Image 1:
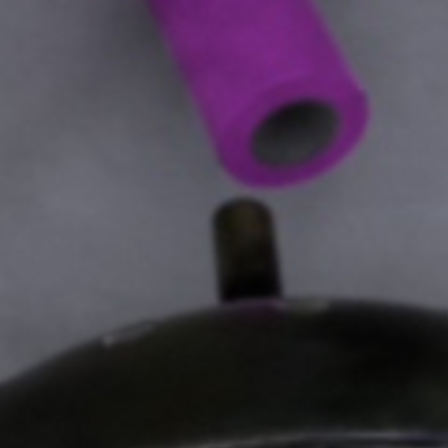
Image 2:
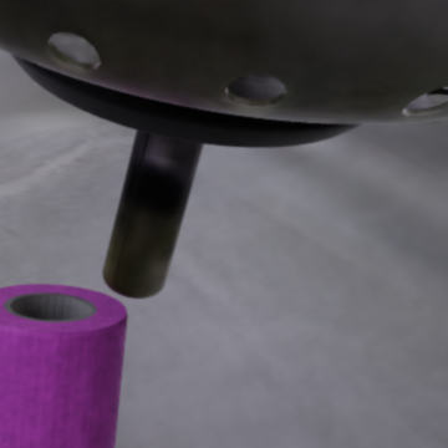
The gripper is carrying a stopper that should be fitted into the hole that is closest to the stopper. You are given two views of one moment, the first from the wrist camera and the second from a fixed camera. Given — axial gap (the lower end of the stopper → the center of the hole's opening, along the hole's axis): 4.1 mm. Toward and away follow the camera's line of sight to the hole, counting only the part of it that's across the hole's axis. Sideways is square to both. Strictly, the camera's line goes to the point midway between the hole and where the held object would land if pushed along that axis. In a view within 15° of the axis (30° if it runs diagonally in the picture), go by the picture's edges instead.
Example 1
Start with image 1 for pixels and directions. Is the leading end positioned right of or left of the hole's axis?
Left
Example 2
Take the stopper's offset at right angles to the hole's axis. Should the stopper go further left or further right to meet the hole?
right
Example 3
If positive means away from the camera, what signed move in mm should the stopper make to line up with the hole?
-3.3 mm
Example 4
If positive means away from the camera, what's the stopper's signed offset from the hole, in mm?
+3.3 mm
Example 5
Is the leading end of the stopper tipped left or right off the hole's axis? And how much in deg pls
Right, 14°
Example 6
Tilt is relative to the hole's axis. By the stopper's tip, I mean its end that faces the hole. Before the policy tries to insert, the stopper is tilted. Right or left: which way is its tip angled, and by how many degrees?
Right, 14 degrees
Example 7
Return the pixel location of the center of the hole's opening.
(294, 132)
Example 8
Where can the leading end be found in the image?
(241, 212)
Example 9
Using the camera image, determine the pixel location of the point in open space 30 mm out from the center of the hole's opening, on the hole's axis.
(401, 354)
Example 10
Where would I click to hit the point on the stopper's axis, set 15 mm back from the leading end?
(254, 328)
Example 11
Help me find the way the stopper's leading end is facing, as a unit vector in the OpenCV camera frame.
[-0.01, -0.88, 0.47]
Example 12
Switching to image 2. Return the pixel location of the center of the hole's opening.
(50, 307)
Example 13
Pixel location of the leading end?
(131, 287)
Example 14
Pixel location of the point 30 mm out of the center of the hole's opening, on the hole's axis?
(70, 29)
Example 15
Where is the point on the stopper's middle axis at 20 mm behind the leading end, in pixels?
(176, 113)
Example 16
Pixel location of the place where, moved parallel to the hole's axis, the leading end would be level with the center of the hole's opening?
(127, 323)
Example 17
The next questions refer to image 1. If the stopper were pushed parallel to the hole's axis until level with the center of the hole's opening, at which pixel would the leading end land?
(228, 184)
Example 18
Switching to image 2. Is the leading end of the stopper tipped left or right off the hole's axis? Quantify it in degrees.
Left, 7°
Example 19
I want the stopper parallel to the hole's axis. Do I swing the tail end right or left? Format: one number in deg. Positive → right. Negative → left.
-7
